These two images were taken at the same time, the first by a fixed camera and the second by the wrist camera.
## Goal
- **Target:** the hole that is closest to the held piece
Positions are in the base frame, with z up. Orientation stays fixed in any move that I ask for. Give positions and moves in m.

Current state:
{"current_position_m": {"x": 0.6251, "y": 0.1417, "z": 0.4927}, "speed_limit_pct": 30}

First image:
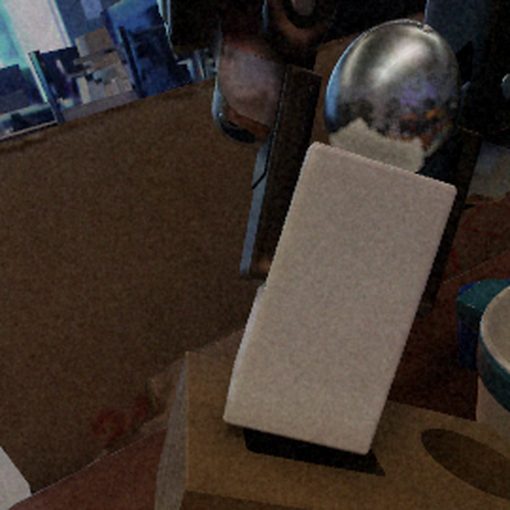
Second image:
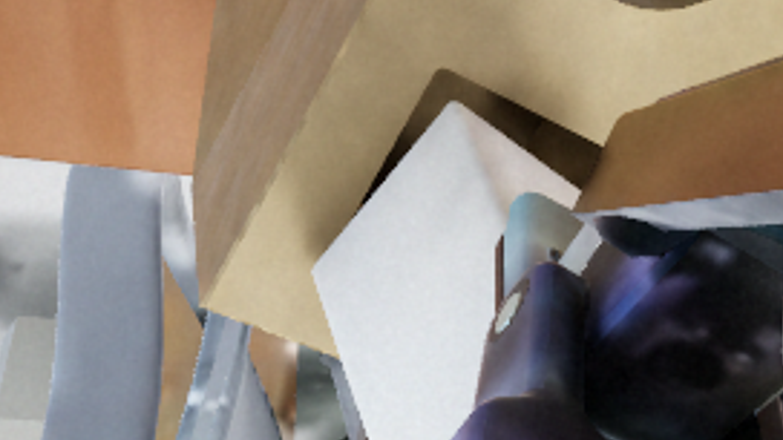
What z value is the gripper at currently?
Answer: 0.4927
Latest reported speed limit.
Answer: 30%
